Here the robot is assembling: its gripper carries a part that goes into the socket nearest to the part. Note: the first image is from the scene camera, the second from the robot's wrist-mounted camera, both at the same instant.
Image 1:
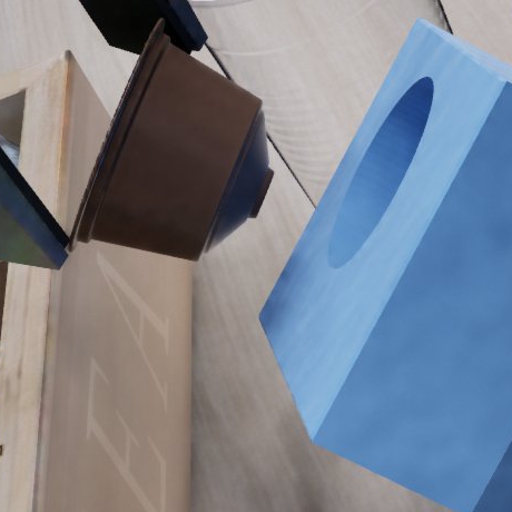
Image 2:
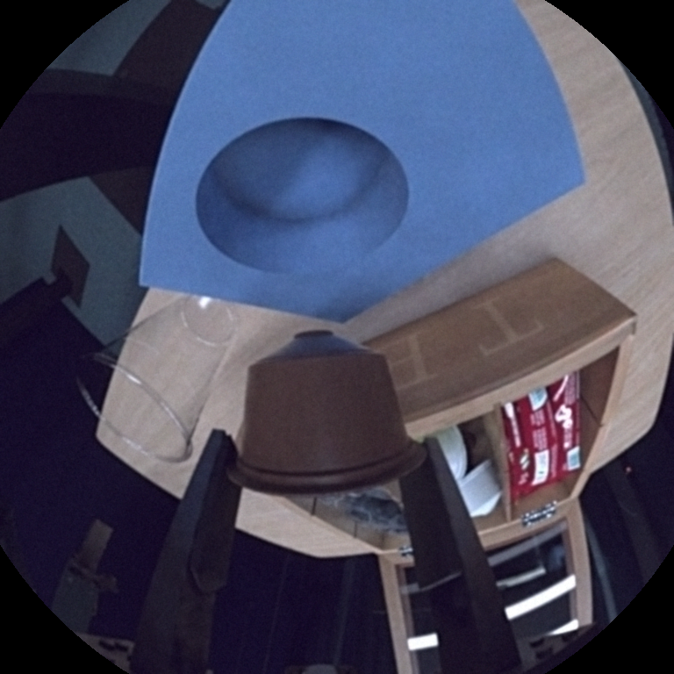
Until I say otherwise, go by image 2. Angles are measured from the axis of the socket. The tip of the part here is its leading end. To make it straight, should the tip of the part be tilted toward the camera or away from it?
The tip should be tilted 11° away from the camera.
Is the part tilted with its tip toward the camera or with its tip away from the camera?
It's tilted 11° with its tip toward the camera.
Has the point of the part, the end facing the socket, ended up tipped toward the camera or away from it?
Toward the camera
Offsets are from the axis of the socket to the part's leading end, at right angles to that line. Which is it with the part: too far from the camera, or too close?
Too far from the camera, 31 mm.
